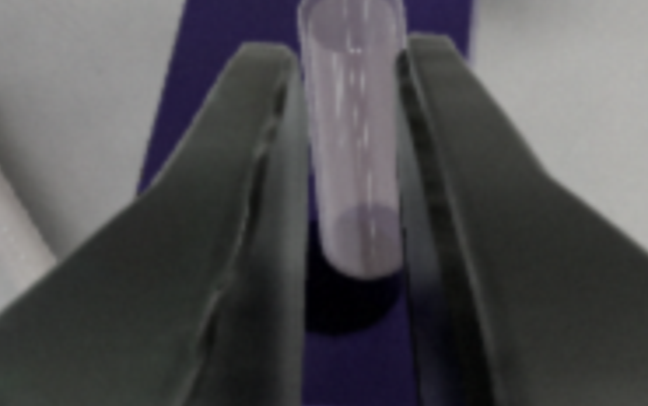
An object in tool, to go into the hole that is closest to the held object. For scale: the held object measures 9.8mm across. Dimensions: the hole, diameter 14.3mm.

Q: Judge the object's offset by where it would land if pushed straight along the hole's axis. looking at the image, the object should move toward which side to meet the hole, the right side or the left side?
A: the left side
